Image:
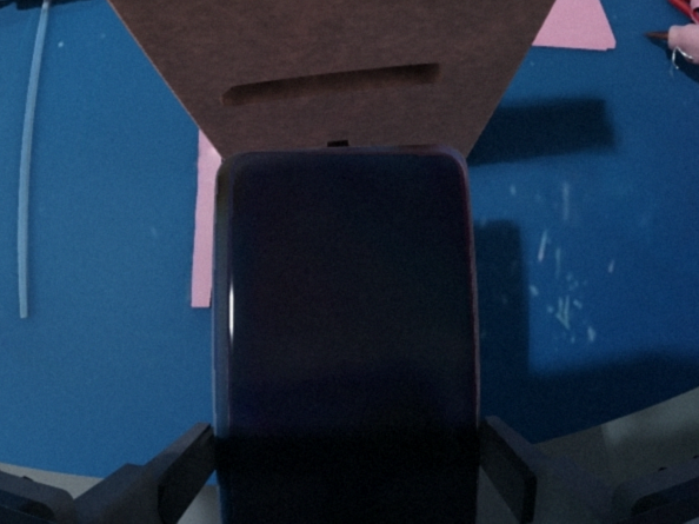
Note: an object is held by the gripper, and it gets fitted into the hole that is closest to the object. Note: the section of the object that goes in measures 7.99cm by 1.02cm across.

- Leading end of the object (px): [340, 147]
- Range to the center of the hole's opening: 17.2 cm
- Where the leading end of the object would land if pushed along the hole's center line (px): [330, 64]
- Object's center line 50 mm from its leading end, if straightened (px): [359, 308]

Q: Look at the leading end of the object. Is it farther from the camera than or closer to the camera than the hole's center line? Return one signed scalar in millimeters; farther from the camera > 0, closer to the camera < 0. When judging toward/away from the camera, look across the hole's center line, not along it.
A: -13.0

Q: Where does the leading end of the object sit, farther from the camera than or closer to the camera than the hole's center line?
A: Closer

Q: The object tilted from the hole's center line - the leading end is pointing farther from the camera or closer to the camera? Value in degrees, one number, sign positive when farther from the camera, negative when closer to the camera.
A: -1

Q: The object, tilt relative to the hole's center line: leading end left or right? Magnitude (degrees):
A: Right, 5 deg

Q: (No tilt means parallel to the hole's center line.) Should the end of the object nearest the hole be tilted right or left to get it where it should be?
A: left
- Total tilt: 5 deg
